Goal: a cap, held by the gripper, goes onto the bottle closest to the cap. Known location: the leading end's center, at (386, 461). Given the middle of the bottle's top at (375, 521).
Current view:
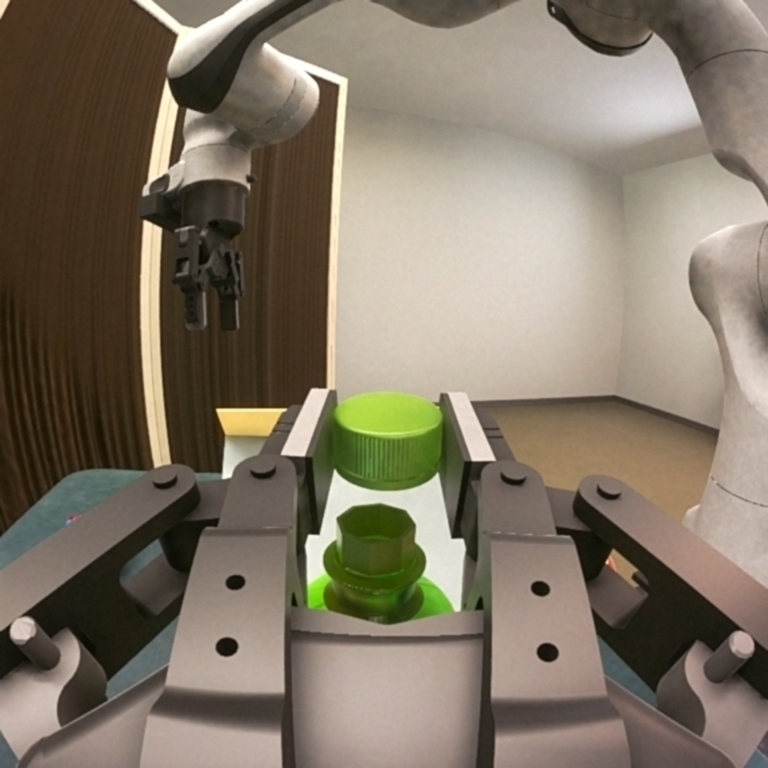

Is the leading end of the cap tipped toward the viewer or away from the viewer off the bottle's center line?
away

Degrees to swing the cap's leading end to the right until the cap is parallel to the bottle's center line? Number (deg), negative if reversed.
-1

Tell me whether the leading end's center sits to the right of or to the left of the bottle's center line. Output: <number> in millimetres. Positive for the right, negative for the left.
2.6

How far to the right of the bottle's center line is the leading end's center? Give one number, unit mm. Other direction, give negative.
2.6

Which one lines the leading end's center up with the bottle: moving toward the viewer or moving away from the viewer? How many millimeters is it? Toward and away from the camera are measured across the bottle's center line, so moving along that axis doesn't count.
away, 1.6 mm

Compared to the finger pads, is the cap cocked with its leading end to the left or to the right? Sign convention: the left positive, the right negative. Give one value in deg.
0
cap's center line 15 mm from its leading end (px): (387, 413)
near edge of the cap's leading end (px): (386, 491)
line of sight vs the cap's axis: 59°
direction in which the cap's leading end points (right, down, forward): [-0.02, 0.94, 0.33]
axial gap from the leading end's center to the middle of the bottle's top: 21.2 mm
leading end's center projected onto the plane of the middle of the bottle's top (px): (384, 524)
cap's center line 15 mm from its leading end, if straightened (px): (388, 410)
